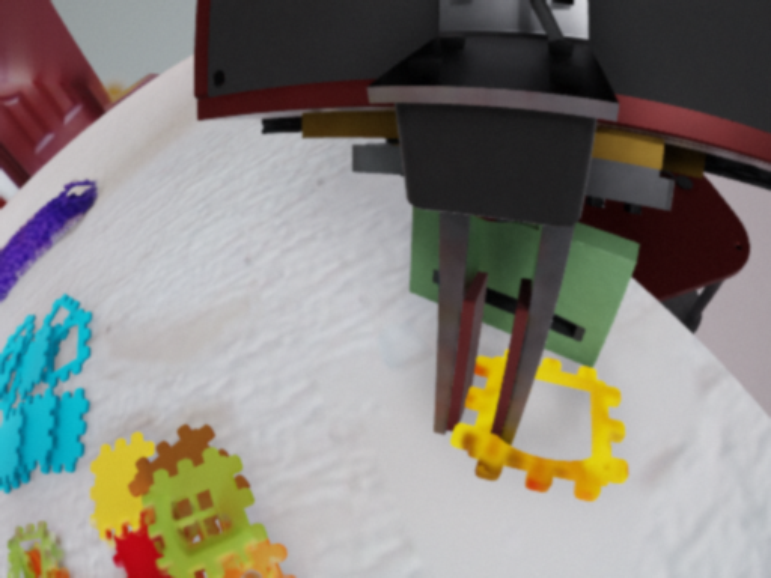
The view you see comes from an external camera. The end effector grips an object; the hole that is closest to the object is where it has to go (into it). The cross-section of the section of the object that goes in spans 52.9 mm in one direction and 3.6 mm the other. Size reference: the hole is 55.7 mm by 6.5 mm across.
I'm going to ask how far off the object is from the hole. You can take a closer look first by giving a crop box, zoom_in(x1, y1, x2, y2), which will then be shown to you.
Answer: zoom_in(340, 228, 690, 578)
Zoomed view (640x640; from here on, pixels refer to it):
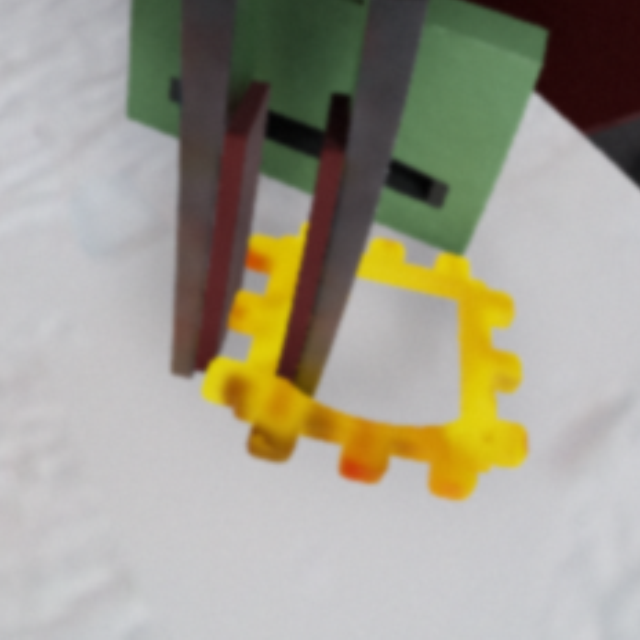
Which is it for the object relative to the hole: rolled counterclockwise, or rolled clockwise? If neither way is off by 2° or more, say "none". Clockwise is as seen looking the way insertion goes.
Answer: none
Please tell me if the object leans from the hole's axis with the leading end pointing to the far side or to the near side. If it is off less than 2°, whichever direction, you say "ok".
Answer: far side
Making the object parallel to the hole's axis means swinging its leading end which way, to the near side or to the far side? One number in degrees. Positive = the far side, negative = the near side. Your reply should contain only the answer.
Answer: -7.0
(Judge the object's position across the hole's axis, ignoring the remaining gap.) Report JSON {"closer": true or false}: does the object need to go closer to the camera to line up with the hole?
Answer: {"closer": true}
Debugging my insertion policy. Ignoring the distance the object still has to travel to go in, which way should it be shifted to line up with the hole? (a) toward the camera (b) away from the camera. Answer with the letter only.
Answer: a
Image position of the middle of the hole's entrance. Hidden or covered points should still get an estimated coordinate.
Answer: [302, 138]
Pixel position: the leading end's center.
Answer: [385, 243]
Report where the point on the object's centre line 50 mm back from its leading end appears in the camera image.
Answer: [367, 456]
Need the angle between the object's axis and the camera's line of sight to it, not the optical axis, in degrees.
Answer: 39.3°
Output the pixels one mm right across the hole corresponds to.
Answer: 4.9
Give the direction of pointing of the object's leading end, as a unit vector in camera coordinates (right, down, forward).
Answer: [0.35, -0.49, 0.80]
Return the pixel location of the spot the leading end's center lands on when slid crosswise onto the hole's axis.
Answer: [289, 154]
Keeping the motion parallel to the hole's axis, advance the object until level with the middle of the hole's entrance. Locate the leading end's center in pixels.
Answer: [395, 224]
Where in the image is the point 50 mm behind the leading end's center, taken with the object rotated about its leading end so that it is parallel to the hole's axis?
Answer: [277, 437]
